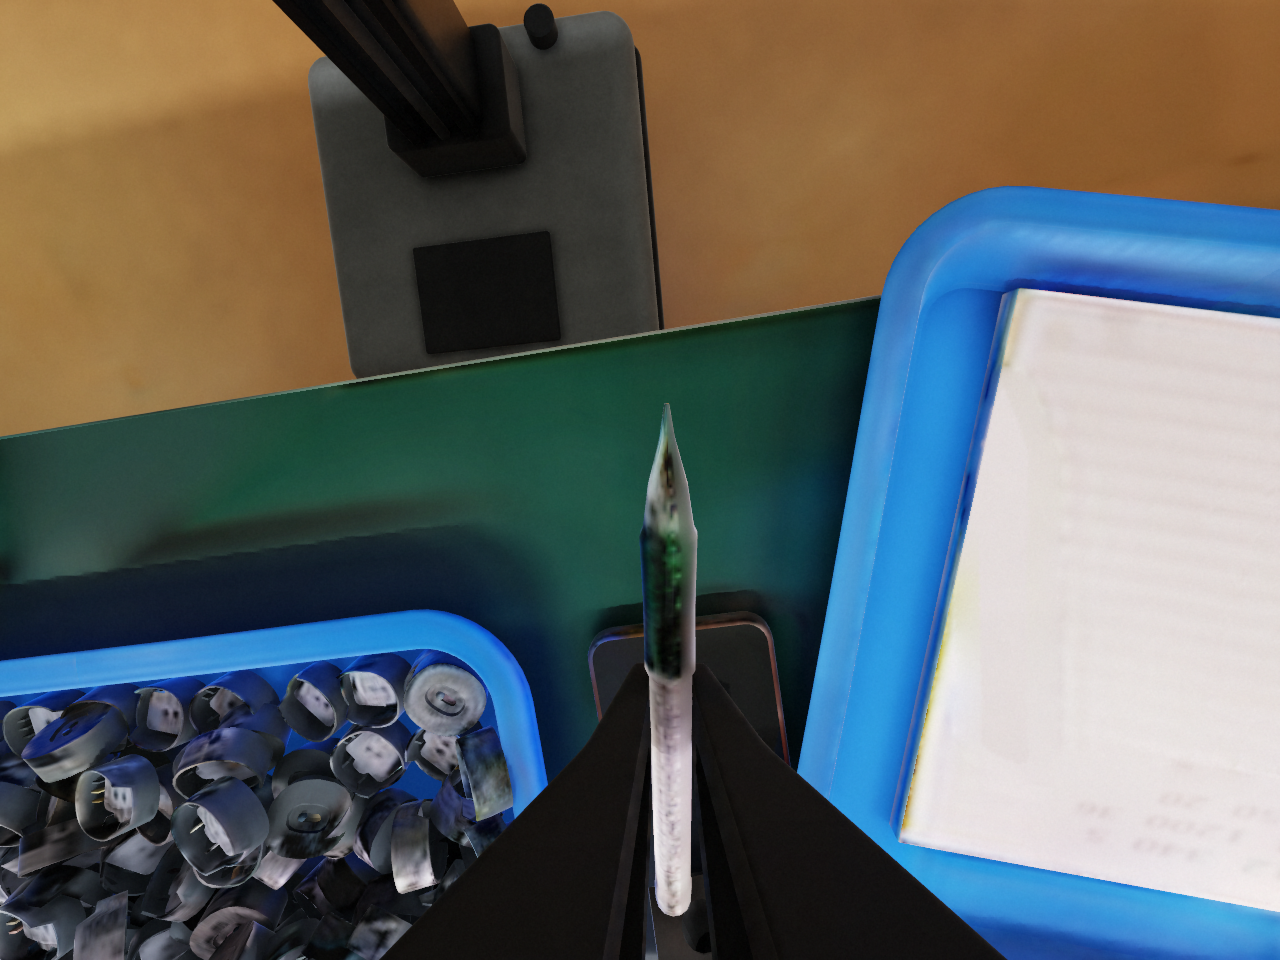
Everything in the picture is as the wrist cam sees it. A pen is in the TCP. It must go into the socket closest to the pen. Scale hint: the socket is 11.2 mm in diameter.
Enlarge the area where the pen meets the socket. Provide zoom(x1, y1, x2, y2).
zoom(580, 750, 790, 960)
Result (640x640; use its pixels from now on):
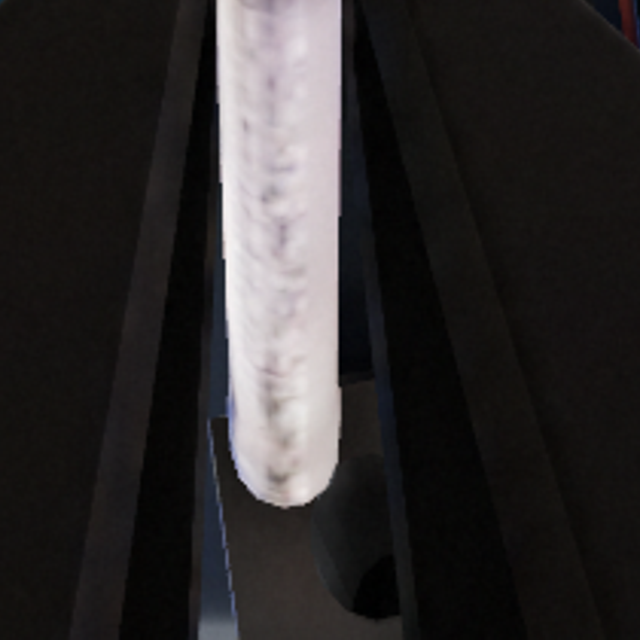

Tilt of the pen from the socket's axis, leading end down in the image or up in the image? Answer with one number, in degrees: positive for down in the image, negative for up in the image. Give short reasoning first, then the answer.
Leading end at (284, 453)
50 mm back along its center line: (281, 64)
If it were straight, that would be at (182, 226)
The difference has a component of 164.2 px up in the image
At about 15.96 px/mm, that's 164.2 / 15.96 = 10.3 mm
Its back end leans asin(10.3 / 50) = 12° that way, so its leading end points down in the image
=> 12

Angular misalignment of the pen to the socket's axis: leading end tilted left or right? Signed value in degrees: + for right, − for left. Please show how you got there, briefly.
Leading end at (284, 453)
50 mm back along its center line: (281, 64)
If it were straight, that would be at (182, 226)
The difference has a component of 99.7 px right
At about 14.56 px/mm, that's 99.7 / 14.56 = 6.8 mm
Its back end leans asin(6.8 / 50) = 8° that way, so its leading end points left
=> -8

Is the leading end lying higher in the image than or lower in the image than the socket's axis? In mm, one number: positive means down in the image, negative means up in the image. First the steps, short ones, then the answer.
Leading end at (284, 453), socket at (373, 534)
Gap along the axis ≈ 9.2 mm
Pushed straight in, it lands at (298, 484)
Its miss has a component of 53.6 px up in the image
Scale that way ≈ 14.63 px/mm
Offset = 53.6 / 14.63 = 3.7 mm
=> -3.7

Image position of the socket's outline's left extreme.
(308, 537)
